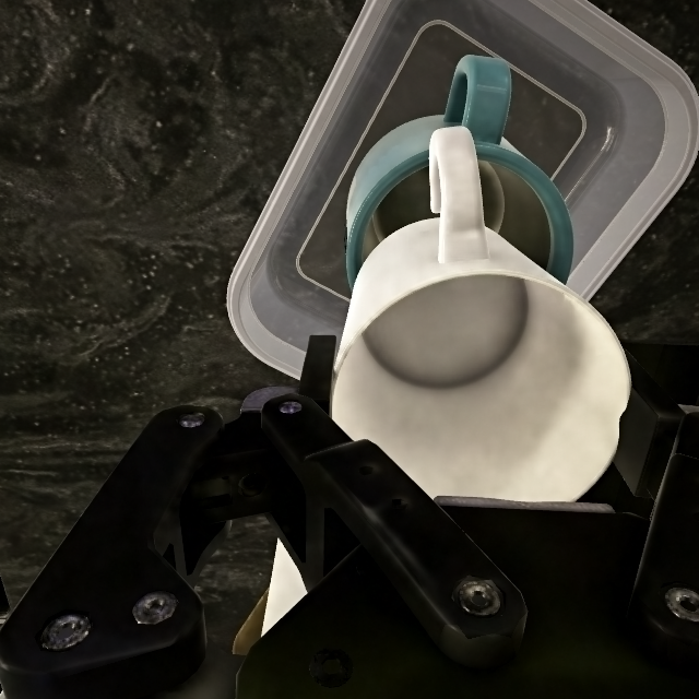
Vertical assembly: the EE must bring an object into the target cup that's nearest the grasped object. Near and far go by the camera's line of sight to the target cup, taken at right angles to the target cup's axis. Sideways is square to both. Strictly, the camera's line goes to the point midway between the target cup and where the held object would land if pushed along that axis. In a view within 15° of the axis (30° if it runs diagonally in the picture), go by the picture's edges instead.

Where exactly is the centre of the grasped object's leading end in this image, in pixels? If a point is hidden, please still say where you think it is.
[440, 306]

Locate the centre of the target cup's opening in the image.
[459, 261]

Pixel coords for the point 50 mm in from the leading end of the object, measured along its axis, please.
[458, 361]

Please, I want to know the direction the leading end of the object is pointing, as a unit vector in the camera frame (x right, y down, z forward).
[0.03, -0.38, 0.92]

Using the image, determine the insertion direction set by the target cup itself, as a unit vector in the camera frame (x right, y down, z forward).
[0.03, -0.45, 0.89]

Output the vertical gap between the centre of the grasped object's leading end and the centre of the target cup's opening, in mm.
4 mm

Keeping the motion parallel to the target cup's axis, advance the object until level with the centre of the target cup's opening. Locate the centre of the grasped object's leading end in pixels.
[439, 302]

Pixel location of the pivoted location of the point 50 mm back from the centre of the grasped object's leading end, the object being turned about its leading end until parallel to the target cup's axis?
[458, 372]

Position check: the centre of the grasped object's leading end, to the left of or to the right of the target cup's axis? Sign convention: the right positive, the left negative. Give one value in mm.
-12

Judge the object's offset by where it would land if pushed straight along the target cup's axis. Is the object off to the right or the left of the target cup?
It's off to the left.

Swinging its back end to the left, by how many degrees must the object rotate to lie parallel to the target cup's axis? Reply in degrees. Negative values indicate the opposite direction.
1

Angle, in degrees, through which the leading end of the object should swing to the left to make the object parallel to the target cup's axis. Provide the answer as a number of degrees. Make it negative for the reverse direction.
-1

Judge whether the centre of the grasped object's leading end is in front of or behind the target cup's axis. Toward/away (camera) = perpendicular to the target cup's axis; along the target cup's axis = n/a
Behind

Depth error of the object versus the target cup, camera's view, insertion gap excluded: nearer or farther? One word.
farther

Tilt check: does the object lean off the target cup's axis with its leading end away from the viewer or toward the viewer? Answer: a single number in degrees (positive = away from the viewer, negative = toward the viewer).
4
